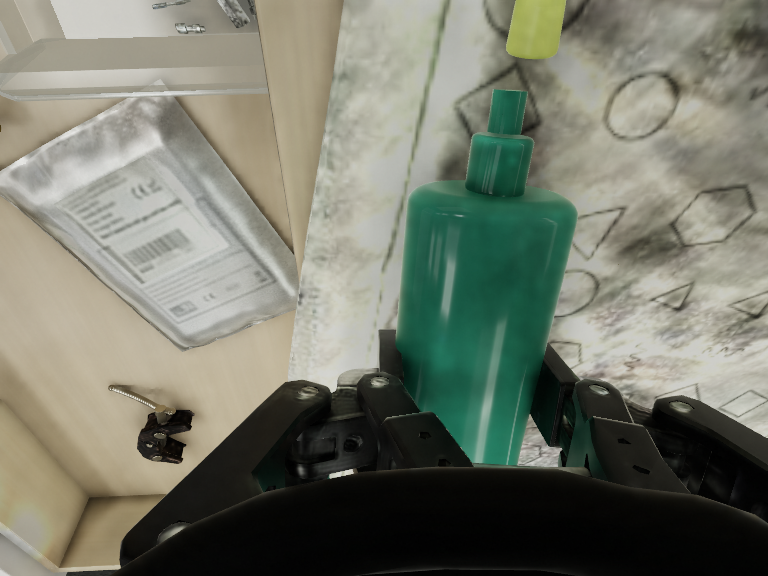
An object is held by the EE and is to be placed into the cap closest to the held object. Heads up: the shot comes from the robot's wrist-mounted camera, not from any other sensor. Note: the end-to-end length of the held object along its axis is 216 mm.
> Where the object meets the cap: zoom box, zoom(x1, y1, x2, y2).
zoom(400, 20, 560, 180)
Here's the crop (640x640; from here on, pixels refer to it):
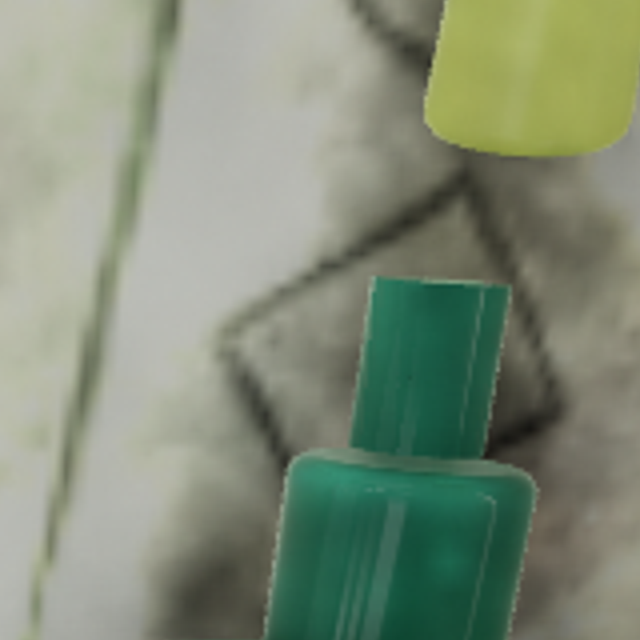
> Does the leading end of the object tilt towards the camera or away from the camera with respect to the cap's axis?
away
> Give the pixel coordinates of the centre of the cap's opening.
x=523, y=132
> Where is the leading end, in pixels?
x=441, y=280
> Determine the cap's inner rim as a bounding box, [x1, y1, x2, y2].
[439, 111, 608, 155]
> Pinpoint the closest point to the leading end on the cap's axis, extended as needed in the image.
x=494, y=286
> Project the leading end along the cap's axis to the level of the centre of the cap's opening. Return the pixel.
x=467, y=128
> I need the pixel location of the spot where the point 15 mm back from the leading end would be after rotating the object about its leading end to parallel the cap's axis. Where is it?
x=402, y=509
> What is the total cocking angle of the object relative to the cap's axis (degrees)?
16°
